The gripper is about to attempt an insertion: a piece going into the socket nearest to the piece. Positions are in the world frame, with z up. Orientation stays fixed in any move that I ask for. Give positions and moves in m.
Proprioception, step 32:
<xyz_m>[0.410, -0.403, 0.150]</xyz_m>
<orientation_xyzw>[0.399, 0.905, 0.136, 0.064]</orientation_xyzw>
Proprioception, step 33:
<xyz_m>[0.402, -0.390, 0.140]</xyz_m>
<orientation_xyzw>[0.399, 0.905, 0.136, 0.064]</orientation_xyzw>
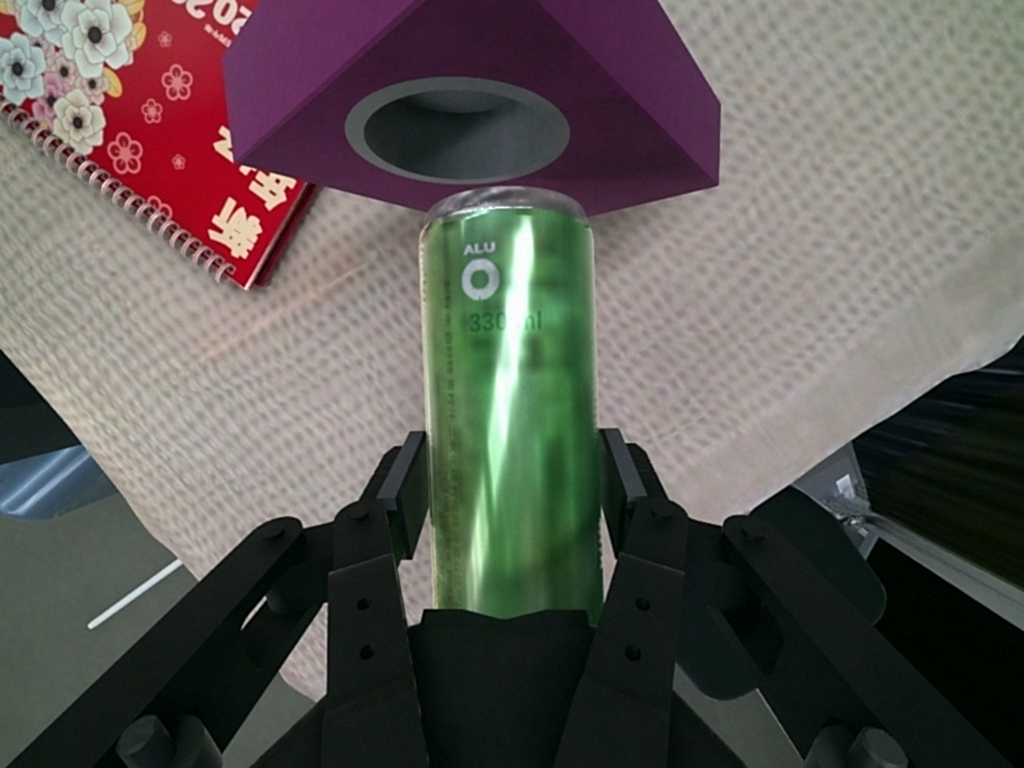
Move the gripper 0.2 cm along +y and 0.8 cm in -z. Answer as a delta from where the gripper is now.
[0.000, 0.002, -0.008]
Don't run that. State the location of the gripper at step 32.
[0.410, -0.403, 0.150]
